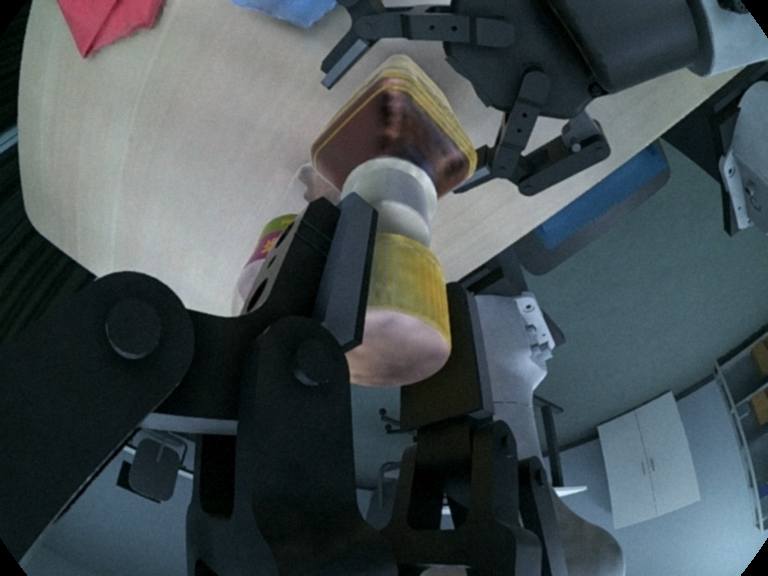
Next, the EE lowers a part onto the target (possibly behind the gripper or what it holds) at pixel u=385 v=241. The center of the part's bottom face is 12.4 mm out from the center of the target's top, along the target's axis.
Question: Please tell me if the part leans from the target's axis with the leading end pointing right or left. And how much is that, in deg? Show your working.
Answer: Leading end at [382, 282]
20 mm back along its center line: [377, 348]
If it were straight, that would be at [376, 348]
The difference has a component of 1.4 px right
At about 4.61 px/mm, that's 1.4 / 4.61 = 0.3 mm
Its rear end leans asin(0.3 / 20) = 1° that way, so its leading end points left
=> Left, 1°
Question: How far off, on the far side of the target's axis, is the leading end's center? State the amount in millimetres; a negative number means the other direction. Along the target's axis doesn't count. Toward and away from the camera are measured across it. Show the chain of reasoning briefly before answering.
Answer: Leading end at [382, 282], target at [385, 241]
Gap along the axis ≈ 12.4 mm
Pushed straight on, it lands at [384, 252]
Its miss has a component of 10.9 px to the far side
Scale that way ≈ 2.75 px/mm
Offset = 10.9 / 2.75 = 4.0 mm
=> +4.0
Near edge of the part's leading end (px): [386, 232]
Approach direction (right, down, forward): [0.06, -0.72, 0.69]
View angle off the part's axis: 45°
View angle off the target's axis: 38°
